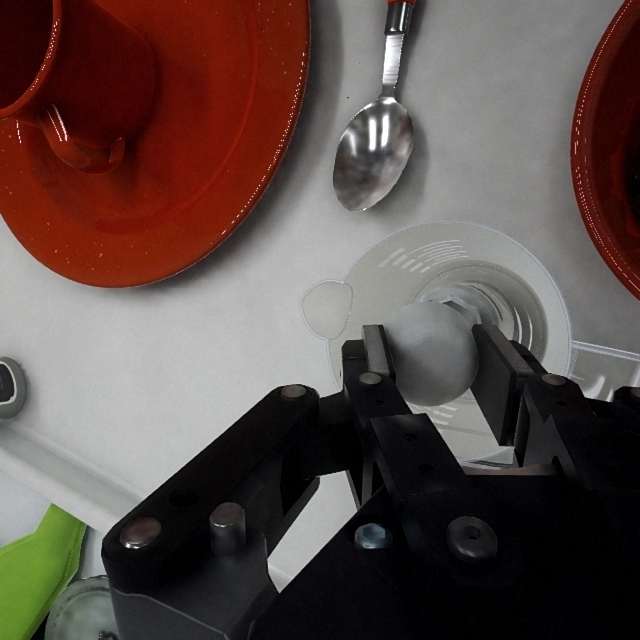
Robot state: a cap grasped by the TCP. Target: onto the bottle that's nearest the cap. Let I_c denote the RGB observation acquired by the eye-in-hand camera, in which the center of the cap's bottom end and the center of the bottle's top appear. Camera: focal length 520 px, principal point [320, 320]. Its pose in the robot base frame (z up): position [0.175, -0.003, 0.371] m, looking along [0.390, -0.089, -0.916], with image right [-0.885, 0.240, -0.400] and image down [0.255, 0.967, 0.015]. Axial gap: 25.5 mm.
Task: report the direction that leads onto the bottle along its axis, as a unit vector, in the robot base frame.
[0.00, 0.00, -1.00]

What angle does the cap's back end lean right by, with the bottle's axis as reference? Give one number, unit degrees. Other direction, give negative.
21

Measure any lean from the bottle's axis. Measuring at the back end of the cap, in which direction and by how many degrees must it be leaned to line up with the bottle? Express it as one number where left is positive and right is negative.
+21°

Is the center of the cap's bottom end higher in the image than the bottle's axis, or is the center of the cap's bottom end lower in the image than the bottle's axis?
Lower

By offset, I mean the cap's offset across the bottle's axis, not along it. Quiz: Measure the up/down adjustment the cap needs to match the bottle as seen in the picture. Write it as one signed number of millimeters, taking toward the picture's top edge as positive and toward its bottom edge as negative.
+4.8 mm

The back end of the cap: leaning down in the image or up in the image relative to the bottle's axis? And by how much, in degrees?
Down, 20°

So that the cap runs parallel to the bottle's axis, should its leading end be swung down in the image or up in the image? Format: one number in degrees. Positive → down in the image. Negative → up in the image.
20

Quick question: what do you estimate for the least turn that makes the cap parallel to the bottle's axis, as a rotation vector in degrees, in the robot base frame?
[26, 16, 0]

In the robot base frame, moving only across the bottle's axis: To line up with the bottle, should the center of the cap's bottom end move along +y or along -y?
-y
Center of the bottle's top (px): [444, 330]
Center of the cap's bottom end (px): [423, 347]
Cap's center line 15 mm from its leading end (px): [432, 368]
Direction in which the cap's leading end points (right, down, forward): [0.01, -0.36, 0.93]
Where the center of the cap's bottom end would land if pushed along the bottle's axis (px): [438, 343]
